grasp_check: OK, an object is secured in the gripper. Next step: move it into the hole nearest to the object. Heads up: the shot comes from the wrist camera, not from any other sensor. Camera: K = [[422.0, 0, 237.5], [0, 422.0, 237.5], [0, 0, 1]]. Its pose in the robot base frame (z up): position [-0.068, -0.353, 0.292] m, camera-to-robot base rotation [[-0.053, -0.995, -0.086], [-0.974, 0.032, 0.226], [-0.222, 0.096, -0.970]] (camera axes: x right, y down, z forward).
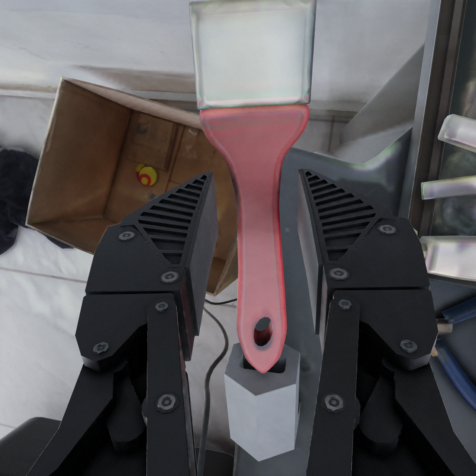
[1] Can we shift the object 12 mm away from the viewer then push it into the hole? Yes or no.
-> No. Turn the object 11.0 deg clockwise, as seen from its tail end. Then make that move, and push it straight in.
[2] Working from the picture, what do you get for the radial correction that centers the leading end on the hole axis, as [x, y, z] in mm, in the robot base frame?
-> [5.2, 1.7, -10.3]
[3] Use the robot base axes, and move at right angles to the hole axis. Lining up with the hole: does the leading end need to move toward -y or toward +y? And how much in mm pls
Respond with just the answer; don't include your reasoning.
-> +y, 2 mm
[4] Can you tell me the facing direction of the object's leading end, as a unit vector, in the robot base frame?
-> [-0.90, 0.10, -0.43]
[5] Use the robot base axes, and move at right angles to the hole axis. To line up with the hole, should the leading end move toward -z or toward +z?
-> -z
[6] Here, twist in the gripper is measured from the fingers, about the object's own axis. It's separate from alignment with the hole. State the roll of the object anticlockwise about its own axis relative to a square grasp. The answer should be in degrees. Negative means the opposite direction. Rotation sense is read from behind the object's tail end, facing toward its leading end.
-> 1.1
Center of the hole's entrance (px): (262, 362)
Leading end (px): (262, 367)
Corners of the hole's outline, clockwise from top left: (242, 352), (286, 357), (284, 374), (238, 367)
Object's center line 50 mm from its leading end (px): (260, 292)
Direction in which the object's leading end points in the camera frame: [0.05, 0.85, 0.52]
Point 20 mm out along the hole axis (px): (262, 336)
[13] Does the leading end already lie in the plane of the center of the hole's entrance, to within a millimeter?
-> No
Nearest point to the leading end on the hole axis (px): (262, 350)
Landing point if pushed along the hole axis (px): (263, 379)
